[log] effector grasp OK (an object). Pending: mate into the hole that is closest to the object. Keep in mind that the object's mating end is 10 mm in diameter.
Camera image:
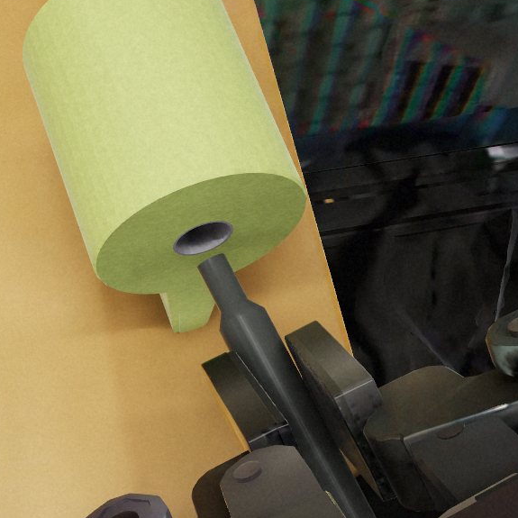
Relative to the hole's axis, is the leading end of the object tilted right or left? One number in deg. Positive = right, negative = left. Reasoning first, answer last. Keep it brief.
Leading end at (210, 261)
50 mm back along its center line: (332, 493)
If it were straight, that would be at (305, 504)
The difference has a component of 29.9 px right
At about 5.51 px/mm, that's 29.9 / 5.51 = 5.4 mm
Its tail end leans asin(5.4 / 50) = 6° that way, so its leading end points left
Answer: -6
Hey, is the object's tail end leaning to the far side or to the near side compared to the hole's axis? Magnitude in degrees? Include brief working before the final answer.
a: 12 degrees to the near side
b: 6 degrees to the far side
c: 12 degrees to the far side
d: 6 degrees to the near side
If it were straight, the object would be seen about 66° from end-on
It's seen about 78° from end-on
Its tail end leans 78 - 66 = 12° to the far side, so its leading end points to the near side
Answer: c
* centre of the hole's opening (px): (203, 238)
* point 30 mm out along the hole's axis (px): (257, 375)
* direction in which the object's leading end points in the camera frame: [-0.46, -0.88, 0.10]
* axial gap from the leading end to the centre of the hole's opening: 5.3 mm
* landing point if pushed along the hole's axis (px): (201, 237)
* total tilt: 13 degrees
